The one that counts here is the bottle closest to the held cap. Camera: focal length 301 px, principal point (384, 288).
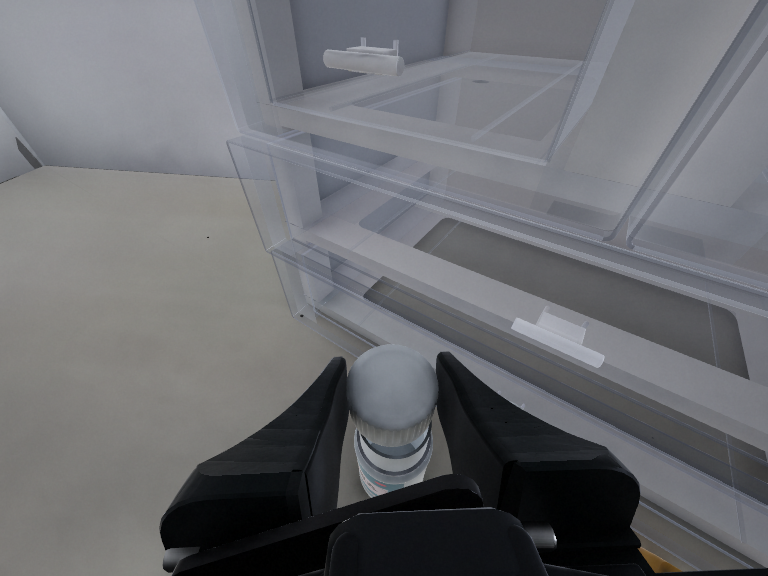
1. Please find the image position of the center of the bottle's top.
(394, 418)

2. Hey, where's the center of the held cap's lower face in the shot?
(391, 402)

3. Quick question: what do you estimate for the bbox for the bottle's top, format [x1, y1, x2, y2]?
[357, 384, 432, 459]

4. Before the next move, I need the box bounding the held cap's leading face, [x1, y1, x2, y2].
[349, 365, 433, 447]

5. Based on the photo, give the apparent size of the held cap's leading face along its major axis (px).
84

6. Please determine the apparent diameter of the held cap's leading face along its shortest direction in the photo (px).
82

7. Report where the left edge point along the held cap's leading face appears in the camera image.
(349, 399)

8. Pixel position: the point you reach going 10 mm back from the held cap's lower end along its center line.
(391, 391)

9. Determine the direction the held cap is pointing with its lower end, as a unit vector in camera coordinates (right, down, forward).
[0.00, 0.71, 0.70]

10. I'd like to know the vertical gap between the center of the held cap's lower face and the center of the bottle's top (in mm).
2

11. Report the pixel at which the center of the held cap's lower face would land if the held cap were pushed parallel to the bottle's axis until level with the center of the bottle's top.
(391, 405)

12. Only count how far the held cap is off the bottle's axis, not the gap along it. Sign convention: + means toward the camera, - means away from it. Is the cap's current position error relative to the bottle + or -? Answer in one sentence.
The error is -.

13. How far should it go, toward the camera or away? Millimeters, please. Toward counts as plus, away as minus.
+6 mm
